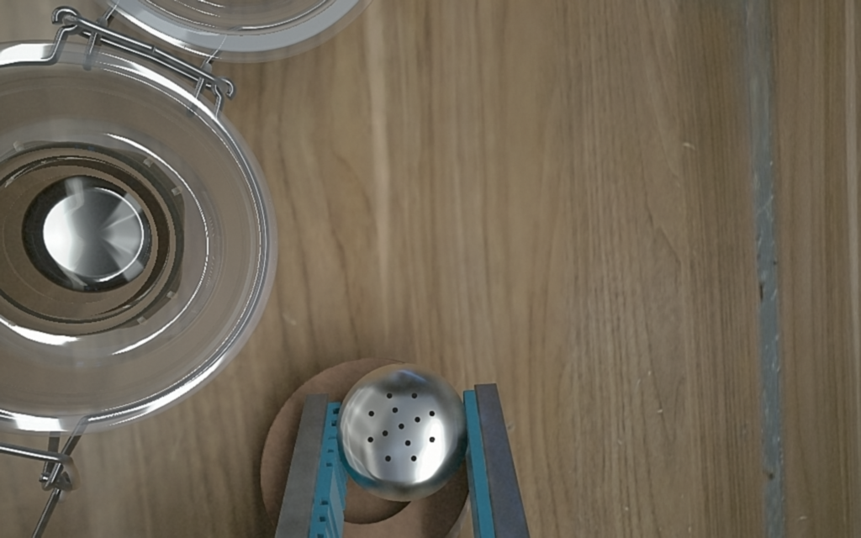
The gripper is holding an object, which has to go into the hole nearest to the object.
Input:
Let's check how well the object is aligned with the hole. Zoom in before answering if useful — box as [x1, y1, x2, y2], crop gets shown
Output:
[220, 138, 620, 538]
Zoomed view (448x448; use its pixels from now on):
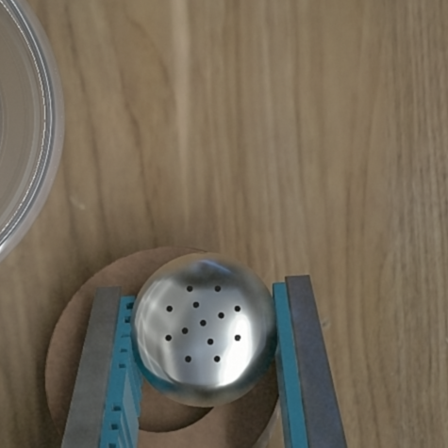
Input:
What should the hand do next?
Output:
Tilt the object's rear end 3 deg left and 8 deg up in the image, pivoting on its leading end. Move the object 11.5 mm left and 3.8 mm down in the image. Then guide it straight in.
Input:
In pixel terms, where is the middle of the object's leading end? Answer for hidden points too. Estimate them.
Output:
[206, 333]
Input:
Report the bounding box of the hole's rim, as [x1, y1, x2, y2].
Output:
[94, 290, 233, 432]
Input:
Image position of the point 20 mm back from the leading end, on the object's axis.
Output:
[203, 323]
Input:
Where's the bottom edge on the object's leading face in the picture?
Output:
[205, 407]
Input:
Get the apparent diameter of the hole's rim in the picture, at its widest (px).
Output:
146 px
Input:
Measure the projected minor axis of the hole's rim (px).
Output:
135 px
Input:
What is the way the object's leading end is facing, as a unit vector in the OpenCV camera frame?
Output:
[0.00, 0.38, 0.93]
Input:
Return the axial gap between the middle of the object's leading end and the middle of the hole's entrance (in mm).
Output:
7.9 mm
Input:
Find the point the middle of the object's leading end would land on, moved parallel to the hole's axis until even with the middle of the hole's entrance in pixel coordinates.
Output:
[209, 341]
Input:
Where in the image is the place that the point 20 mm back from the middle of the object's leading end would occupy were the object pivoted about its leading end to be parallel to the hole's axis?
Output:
[198, 310]
